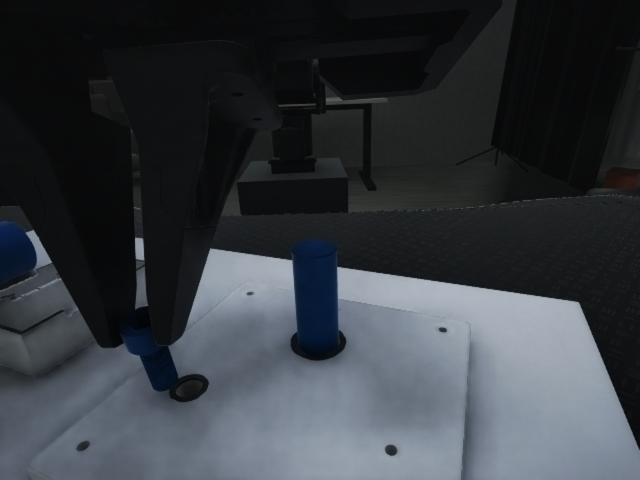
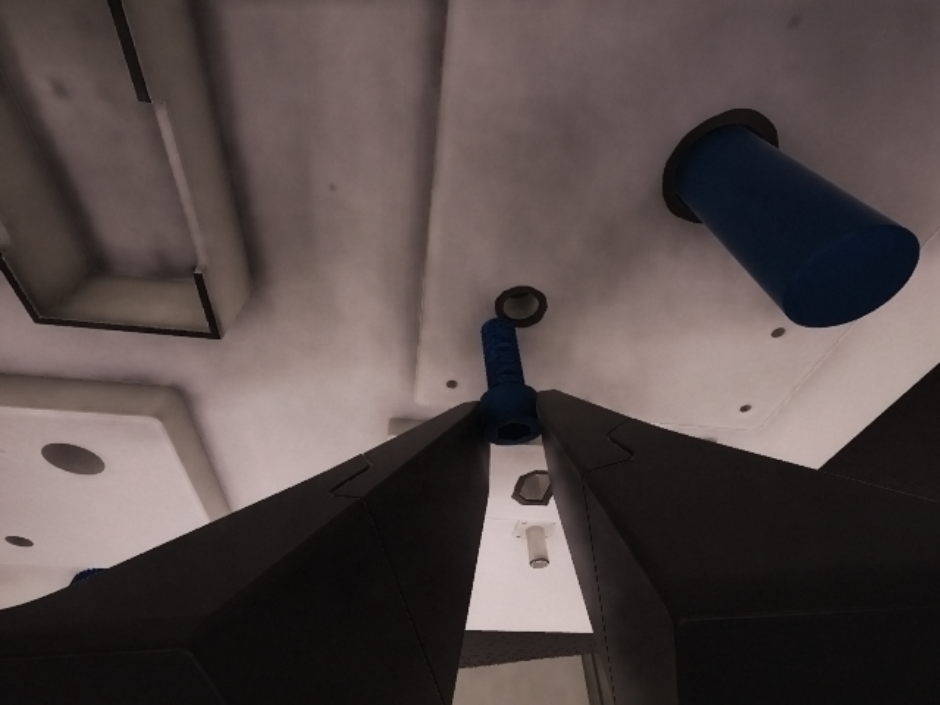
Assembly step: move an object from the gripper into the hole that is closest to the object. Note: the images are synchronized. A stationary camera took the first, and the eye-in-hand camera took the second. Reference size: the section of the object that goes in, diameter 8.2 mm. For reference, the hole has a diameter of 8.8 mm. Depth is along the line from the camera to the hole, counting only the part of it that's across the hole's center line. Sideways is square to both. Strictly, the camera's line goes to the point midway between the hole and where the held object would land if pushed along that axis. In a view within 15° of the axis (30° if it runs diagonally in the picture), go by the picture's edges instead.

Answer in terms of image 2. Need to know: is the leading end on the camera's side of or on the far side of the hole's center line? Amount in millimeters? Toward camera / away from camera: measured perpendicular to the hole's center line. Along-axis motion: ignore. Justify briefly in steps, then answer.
Image 2: leading end at (497, 329), hole at (521, 307)
Image 1: leading end at (165, 381), hole at (189, 387)
Let g be the gap along the axis, d the offset away from image 2's camera, and s the offset to the right in image 2
s ≈ -6.3 mm
In image 2 it looks 4.1 mm out along the axis: 0.6 g + 0.8 d + 0.04 s = 4.1
In image 1 it looks 4.1 mm out along the axis: 0.76 g - 0.56 d - 0.32 s = 4.1
Solving: g = 4.3 mm, d = 2.2 mm
Answer: far side, 2.2 mm
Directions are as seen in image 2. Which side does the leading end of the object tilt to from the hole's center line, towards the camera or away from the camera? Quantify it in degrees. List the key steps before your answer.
Leading end at (497, 329)
20 mm back along its center line: (508, 399)
If it were straight, that would be at (504, 389)
The difference has a component of 11.7 px away from the camera
At about 3.2 px/mm, that's 11.7 / 3.2 = 3.7 mm
Its tail end leans asin(3.7 / 20) = 11° that way, so its leading end points towards the camera
Answer: towards, 11°
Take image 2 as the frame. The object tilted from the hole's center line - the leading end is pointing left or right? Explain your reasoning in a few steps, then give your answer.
Leading end at (497, 329)
20 mm back along its center line: (508, 399)
If it were straight, that would be at (504, 389)
The difference has a component of 2.5 px right
At about 4.71 px/mm, that's 2.5 / 4.71 = 0.5 mm
Its tail end leans asin(0.5 / 20) = 1° that way, so its leading end points left
Answer: left
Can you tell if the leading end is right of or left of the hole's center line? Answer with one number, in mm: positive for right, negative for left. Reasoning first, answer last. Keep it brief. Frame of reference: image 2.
Leading end at (497, 329), hole at (521, 307)
Gap along the axis ≈ 4.3 mm
Pushed straight in, it lands at (496, 318)
Its miss has a component of 25.7 px left
Scale that way ≈ 4.06 px/mm
Offset = 25.7 / 4.06 = 6.3 mm
Answer: -6.3
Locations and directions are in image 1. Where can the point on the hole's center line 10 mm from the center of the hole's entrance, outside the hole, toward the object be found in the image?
(184, 363)
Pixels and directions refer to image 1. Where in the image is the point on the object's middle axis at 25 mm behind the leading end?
(145, 327)
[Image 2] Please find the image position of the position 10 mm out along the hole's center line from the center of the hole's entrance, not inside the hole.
(525, 333)
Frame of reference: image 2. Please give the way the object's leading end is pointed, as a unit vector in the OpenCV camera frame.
[-0.08, -0.79, 0.61]
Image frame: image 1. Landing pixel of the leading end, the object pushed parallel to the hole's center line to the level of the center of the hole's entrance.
(168, 391)
